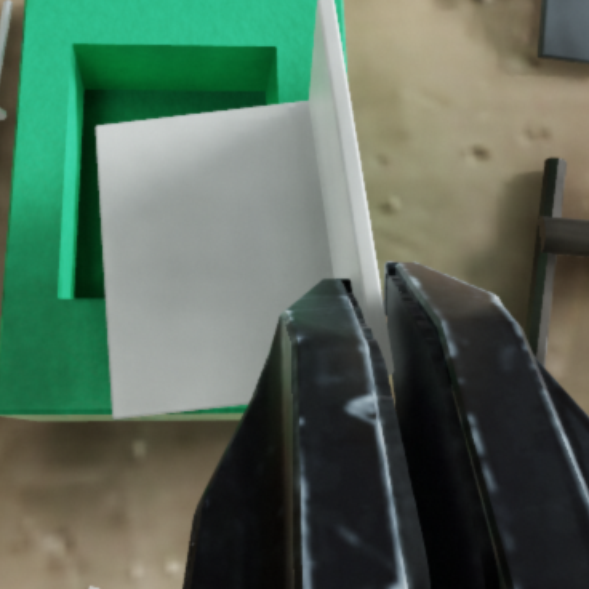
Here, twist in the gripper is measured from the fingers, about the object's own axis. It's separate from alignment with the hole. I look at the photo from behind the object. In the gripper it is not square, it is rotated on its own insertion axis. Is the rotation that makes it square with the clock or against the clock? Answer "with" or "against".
with
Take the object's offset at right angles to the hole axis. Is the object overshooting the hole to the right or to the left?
right
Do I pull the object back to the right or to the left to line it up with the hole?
left
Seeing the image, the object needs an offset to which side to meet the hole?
The left
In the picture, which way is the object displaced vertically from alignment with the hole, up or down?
Down
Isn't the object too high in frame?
No
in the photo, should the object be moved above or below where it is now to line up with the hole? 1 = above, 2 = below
1
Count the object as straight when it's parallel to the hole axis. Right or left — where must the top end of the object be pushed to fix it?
It must be pushed to the right.
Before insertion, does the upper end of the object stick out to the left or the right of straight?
left
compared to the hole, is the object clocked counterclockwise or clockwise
counterclockwise
